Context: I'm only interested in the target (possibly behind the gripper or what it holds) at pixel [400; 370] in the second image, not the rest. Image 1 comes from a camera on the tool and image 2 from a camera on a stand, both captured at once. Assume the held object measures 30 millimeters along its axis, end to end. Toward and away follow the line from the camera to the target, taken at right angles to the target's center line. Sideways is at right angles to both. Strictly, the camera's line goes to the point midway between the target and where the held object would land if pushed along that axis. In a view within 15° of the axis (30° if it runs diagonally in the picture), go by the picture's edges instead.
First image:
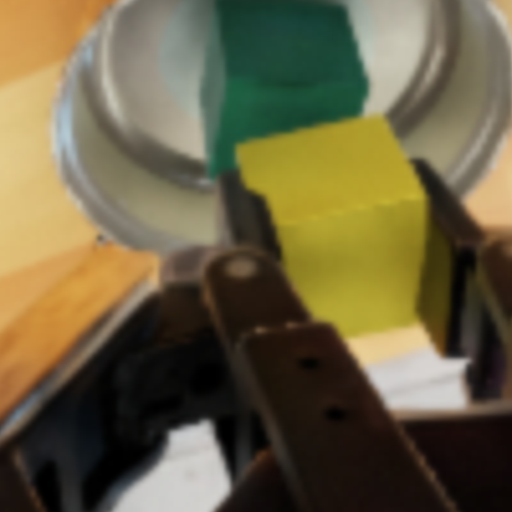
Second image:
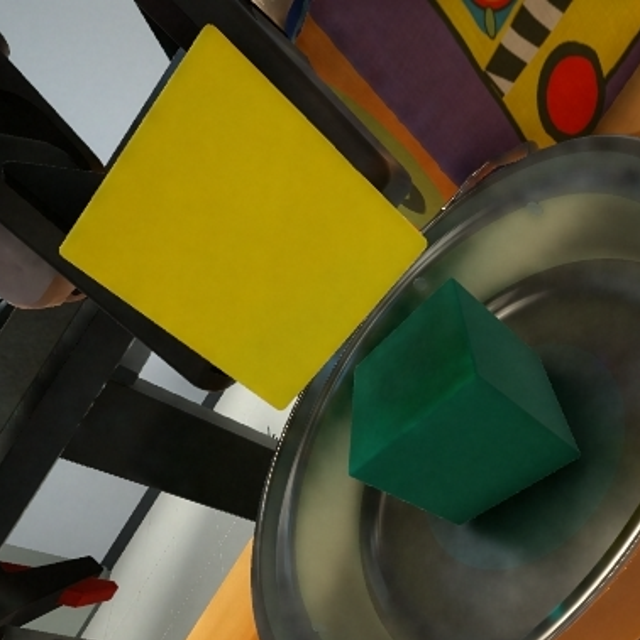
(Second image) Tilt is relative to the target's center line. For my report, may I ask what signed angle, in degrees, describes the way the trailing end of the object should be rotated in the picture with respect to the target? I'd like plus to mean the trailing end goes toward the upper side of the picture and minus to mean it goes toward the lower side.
-6°
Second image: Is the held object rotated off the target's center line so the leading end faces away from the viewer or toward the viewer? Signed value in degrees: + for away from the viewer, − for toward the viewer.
-12
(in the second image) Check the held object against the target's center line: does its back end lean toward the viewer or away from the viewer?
away
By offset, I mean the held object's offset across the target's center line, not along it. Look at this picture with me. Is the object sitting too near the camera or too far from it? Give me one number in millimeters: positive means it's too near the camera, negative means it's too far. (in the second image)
+3 mm
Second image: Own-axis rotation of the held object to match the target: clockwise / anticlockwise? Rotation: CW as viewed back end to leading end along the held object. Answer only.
clockwise
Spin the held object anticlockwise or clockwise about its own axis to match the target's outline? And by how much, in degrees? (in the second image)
clockwise, 17 deg
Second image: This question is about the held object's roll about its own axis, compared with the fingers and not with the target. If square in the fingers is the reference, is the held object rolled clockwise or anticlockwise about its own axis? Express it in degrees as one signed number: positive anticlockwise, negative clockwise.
10
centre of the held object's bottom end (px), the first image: [317, 188]
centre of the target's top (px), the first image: [286, 137]
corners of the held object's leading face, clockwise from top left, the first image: [234, 143], [381, 110], [393, 229], [258, 257]
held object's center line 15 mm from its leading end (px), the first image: [332, 231]
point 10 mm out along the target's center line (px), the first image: [292, 171]
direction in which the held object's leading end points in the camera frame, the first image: [-0.07, -0.56, 0.83]
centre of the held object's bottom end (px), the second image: [355, 313]
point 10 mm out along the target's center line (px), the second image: [355, 340]
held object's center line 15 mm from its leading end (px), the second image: [274, 243]
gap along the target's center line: 14 mm
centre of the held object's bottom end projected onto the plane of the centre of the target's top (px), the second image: [418, 358]
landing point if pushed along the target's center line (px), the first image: [306, 141]
